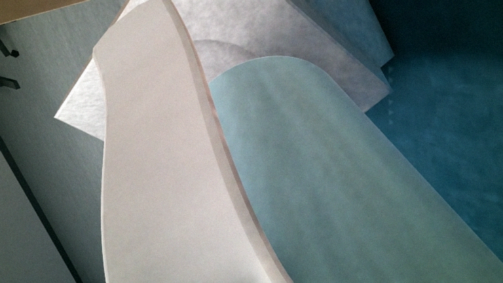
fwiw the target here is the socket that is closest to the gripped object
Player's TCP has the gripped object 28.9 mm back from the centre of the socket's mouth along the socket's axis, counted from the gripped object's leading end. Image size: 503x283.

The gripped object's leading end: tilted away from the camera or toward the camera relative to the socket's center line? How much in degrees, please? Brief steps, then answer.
Leading end at (264, 125)
50 mm back along its center line: (302, 222)
If it were straight, that would be at (276, 228)
The difference has a component of 2.6 px toward the camera
At about 1.87 px/mm, that's 2.6 / 1.87 = 1.4 mm
Its tail end leans asin(1.4 / 50) = 2° that way, so its leading end points away from the camera
Answer: Away, 2°
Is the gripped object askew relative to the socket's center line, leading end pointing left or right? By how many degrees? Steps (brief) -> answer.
Leading end at (264, 125)
50 mm back along its center line: (302, 222)
If it were straight, that would be at (276, 228)
The difference has a component of 26.3 px right
At about 3.15 px/mm, that's 26.3 / 3.15 = 8.3 mm
Its tail end leans asin(8.3 / 50) = 10° that way, so its leading end points left
Answer: Left, 10°
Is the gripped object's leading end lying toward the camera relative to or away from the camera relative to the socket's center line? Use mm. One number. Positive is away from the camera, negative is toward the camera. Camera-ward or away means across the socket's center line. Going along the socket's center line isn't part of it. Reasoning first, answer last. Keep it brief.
Leading end at (264, 125), socket at (210, 107)
Gap along the axis ≈ 28.9 mm
Pushed straight in, it lands at (259, 85)
Its miss has a component of 19.9 px toward the camera
Scale that way ≈ 1.71 px/mm
Offset = 19.9 / 1.71 = 11.6 mm
Answer: -11.6
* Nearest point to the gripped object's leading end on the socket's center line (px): (208, 148)
